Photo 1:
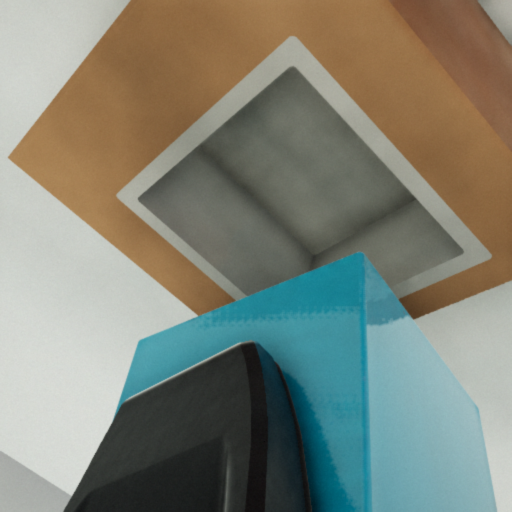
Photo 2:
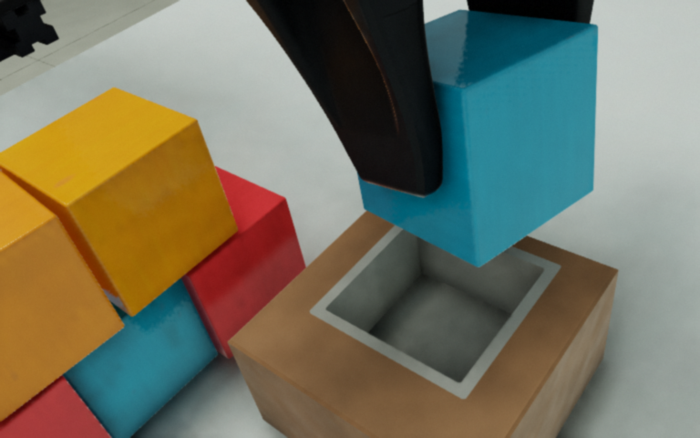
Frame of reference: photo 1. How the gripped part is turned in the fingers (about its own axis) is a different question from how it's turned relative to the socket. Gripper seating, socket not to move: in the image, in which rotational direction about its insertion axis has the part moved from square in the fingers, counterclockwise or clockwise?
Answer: Clockwise

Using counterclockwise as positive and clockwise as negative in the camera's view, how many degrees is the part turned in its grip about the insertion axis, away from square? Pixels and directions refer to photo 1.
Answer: -2.2°

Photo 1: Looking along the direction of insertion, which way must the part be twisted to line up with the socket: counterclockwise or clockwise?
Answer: counterclockwise

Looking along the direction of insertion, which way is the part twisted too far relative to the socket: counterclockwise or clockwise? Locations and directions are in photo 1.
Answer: clockwise

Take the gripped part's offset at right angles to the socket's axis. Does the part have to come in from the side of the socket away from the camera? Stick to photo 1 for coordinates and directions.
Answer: Yes

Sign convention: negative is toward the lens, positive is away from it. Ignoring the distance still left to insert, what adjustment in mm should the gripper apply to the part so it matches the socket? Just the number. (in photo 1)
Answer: -11

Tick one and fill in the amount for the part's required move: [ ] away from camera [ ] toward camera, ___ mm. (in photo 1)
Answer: Toward camera, 11 mm

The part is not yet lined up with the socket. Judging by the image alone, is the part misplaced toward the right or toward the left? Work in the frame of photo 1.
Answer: Toward the right

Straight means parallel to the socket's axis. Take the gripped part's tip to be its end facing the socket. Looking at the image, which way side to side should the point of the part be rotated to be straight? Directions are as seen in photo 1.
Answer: Right

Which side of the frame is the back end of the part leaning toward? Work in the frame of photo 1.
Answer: Right

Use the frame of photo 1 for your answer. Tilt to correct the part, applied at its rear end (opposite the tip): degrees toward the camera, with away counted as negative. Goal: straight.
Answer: -1.9°
